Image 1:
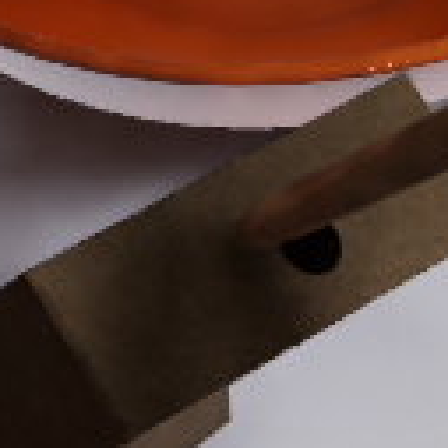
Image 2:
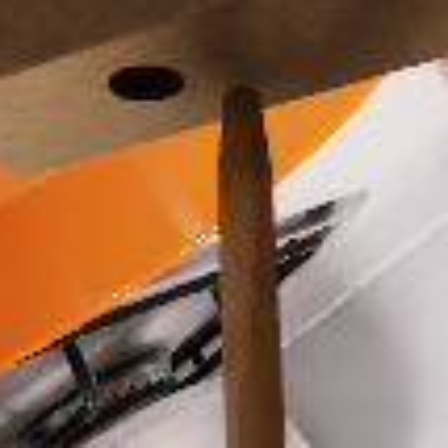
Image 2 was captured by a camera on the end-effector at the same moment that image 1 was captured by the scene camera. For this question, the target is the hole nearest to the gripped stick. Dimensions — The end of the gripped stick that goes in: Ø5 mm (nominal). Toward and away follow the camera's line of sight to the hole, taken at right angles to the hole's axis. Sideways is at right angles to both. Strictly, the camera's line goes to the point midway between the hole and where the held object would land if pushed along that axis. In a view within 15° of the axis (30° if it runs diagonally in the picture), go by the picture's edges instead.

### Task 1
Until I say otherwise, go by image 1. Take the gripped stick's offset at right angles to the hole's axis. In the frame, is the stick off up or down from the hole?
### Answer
up

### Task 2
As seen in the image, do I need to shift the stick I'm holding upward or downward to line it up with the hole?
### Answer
downward

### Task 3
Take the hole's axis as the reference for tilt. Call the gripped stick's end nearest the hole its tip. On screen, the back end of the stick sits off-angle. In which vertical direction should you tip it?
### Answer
Up

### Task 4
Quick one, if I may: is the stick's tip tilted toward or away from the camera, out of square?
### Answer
Away

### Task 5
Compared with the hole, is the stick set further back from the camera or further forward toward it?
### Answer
Further forward

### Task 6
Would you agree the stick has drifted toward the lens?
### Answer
Yes

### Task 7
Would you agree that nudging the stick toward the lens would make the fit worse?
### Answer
Yes
